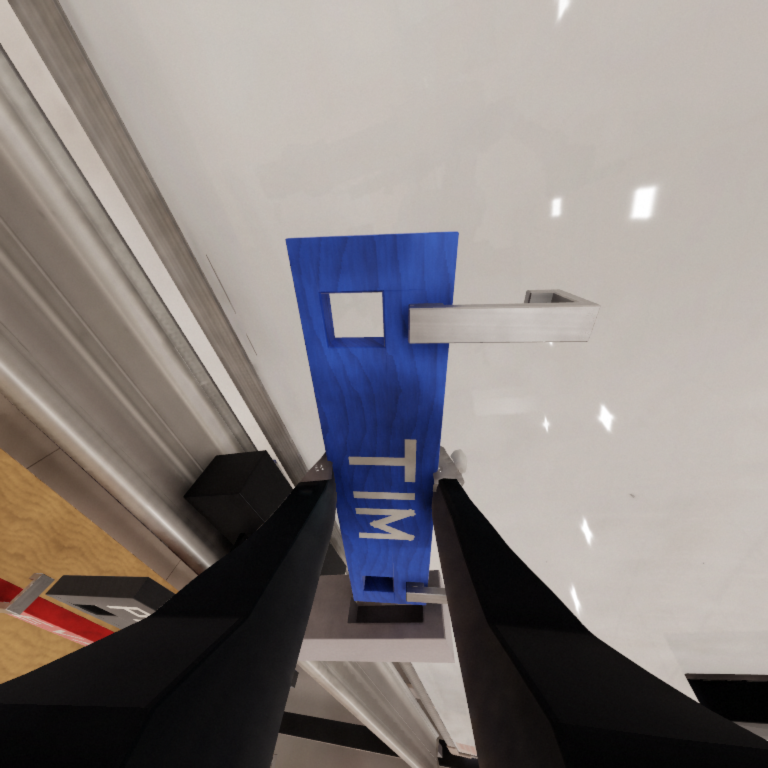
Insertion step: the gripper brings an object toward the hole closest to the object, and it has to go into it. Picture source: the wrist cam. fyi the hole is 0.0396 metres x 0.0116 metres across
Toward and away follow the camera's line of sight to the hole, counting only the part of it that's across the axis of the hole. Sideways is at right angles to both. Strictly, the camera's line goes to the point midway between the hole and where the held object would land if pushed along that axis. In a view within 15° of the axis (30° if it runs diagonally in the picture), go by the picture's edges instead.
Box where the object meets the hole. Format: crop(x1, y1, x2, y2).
crop(150, 350, 510, 710)
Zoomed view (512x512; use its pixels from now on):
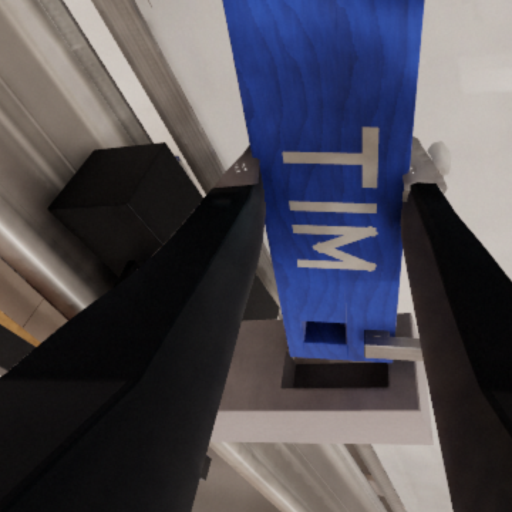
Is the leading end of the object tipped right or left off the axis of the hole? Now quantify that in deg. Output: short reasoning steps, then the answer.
Leading end at [341, 346]
50 mm back along its center line: [337, 263]
If it were straight, that would be at [300, 273]
The difference has a component of 36.4 px right
At about 3.63 px/mm, that's 36.4 / 3.63 = 10.0 mm
Its rear end leans asin(10.0 / 50) = 12° that way, so its leading end points left
So: left, 12°
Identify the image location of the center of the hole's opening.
[334, 367]
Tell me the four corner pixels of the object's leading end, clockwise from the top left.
[293, 331], [391, 337], [392, 363], [289, 357]
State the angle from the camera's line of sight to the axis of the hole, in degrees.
23°
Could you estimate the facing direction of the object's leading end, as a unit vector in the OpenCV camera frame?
[0.04, 0.87, 0.49]
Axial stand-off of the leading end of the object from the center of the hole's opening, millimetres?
9.3 mm
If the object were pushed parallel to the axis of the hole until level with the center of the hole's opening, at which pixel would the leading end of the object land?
[347, 357]
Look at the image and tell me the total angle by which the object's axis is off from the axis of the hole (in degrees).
13°
